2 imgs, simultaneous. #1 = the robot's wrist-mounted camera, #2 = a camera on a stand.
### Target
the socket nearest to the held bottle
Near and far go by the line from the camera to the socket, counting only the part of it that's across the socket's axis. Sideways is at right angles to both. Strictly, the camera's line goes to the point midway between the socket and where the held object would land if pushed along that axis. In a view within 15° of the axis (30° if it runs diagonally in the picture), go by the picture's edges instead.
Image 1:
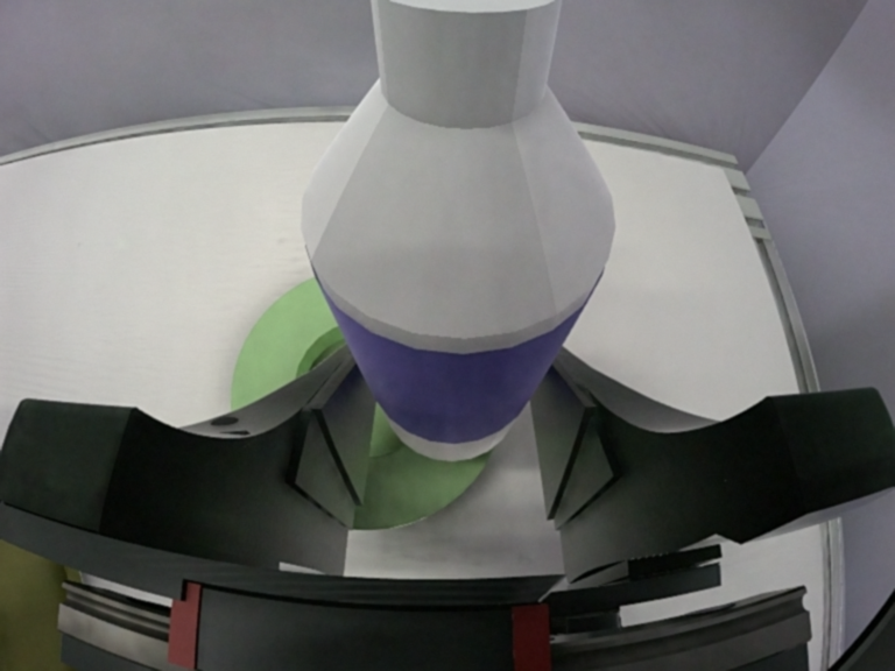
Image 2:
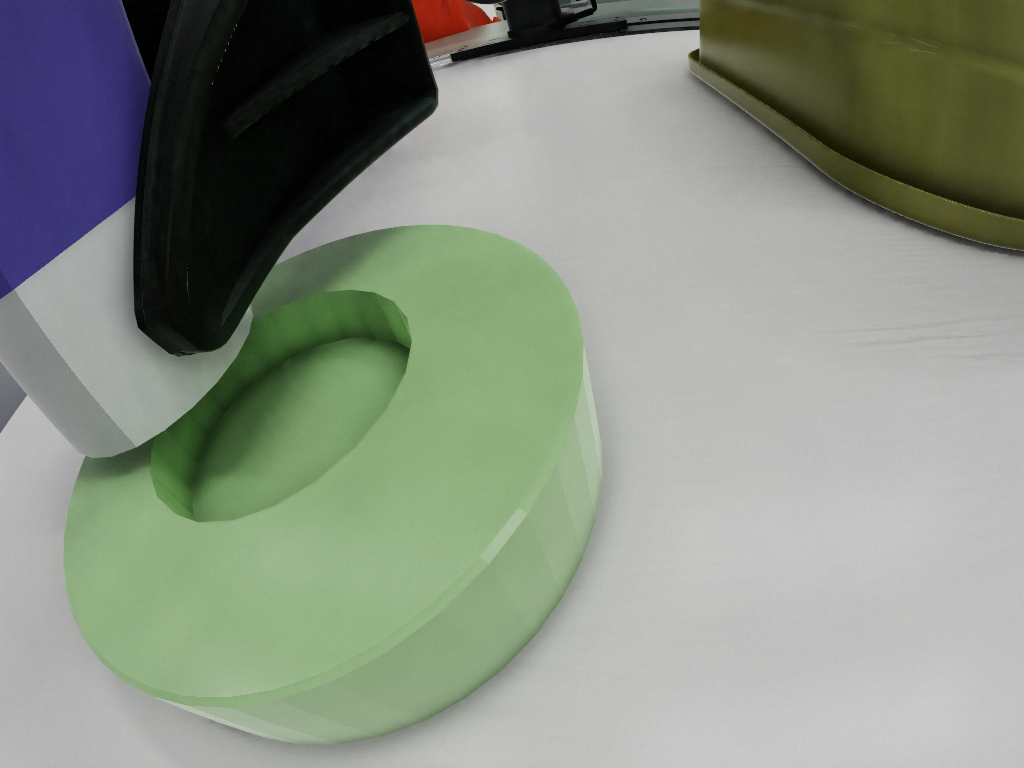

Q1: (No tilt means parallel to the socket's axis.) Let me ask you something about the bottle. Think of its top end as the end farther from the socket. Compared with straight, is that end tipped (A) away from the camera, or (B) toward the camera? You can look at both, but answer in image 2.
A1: B
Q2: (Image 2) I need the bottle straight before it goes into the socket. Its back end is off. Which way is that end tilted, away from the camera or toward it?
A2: Toward the camera.
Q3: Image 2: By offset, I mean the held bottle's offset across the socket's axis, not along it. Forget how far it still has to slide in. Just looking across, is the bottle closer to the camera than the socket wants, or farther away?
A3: farther away
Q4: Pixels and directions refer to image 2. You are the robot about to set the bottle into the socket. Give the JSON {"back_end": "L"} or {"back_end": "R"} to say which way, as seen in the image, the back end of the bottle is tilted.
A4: {"back_end": "R"}
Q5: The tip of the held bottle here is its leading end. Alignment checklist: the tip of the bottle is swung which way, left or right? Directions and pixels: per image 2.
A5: left
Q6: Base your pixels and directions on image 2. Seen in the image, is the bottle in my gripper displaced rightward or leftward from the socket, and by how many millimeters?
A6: Leftward, 14.8 mm
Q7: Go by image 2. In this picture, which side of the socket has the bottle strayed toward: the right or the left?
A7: It has strayed toward the left.
